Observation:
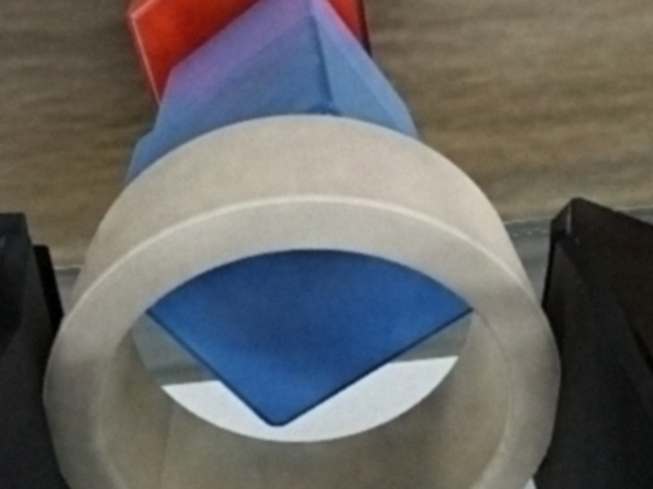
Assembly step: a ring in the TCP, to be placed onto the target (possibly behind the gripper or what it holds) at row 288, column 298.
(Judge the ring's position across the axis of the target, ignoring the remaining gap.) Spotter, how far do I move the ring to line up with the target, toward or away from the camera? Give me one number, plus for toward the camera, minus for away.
-2.2 mm
